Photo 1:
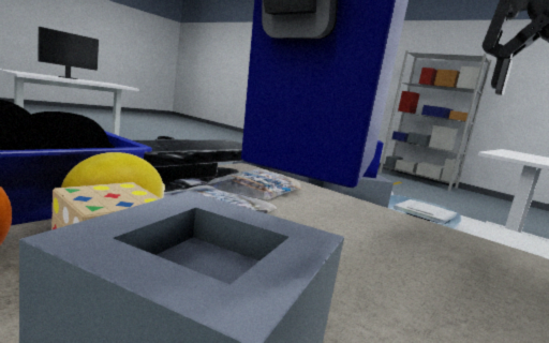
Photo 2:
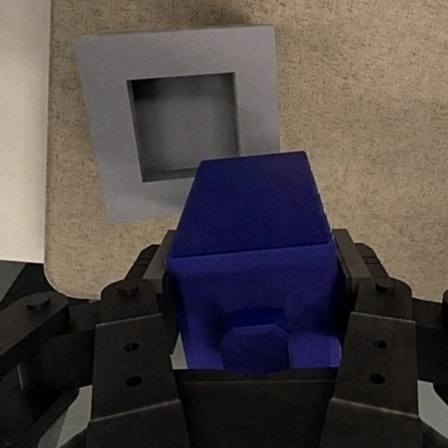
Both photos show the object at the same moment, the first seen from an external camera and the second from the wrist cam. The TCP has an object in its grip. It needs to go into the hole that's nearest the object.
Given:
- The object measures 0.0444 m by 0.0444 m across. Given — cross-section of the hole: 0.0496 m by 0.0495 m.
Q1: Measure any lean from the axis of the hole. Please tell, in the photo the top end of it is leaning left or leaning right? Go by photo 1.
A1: left
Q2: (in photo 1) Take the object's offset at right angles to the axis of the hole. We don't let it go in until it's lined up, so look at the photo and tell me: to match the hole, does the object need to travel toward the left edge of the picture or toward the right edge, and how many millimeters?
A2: Toward the left edge, 36.3 mm
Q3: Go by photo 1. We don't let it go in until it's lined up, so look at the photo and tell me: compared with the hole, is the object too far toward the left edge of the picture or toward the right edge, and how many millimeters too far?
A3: Toward the right edge, 36.3 mm
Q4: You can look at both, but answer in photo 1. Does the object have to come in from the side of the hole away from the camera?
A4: Yes
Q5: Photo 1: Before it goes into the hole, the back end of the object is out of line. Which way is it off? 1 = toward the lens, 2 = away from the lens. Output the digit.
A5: 1
